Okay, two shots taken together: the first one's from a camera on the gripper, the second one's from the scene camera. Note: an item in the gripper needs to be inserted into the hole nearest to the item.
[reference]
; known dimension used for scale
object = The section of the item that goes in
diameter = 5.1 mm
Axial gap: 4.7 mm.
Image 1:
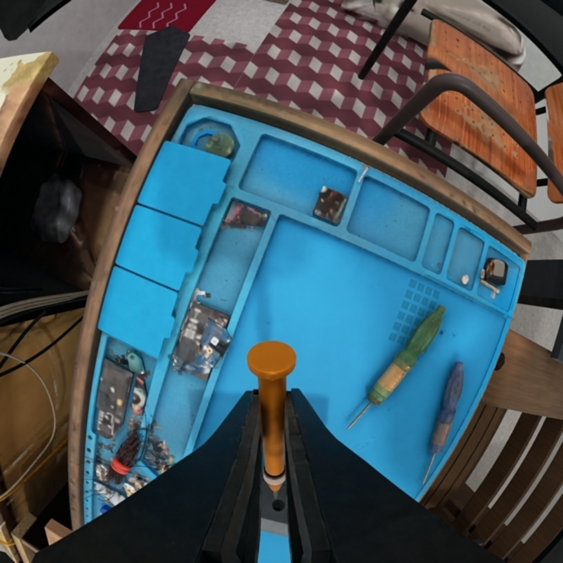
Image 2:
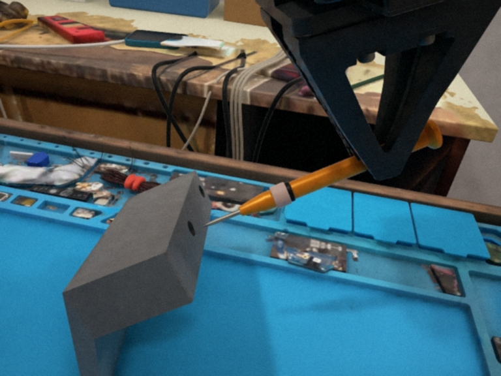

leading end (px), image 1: (275, 498)
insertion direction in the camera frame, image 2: [-0.92, 0.37, 0.13]
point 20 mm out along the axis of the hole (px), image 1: (281, 495)
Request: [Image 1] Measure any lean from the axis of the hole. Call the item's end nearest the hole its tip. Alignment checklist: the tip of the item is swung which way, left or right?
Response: right
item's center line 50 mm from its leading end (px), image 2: (306, 184)
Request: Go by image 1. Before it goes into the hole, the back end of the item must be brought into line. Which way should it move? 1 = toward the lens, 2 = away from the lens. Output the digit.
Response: 1
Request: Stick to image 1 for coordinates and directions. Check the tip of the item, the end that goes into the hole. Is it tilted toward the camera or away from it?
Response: Toward the camera
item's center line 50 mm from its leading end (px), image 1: (274, 461)
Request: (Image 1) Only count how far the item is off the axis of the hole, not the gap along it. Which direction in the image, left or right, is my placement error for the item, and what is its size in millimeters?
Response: Left, 3 mm
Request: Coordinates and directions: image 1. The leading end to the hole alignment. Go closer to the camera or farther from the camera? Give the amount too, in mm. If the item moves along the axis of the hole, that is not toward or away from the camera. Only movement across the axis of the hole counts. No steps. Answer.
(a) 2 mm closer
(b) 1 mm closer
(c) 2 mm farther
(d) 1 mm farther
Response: a
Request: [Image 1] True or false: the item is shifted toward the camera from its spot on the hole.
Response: False
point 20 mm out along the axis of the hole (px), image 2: (232, 212)
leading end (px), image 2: (203, 226)
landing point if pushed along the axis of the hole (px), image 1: (275, 500)
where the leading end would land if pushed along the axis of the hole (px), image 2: (194, 230)
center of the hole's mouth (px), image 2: (191, 228)
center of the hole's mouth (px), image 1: (278, 505)
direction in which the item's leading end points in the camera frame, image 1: [0.00, 0.89, 0.46]
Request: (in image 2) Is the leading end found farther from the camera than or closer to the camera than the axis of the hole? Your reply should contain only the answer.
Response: farther
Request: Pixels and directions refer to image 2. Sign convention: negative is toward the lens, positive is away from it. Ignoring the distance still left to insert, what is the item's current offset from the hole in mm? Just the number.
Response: 3
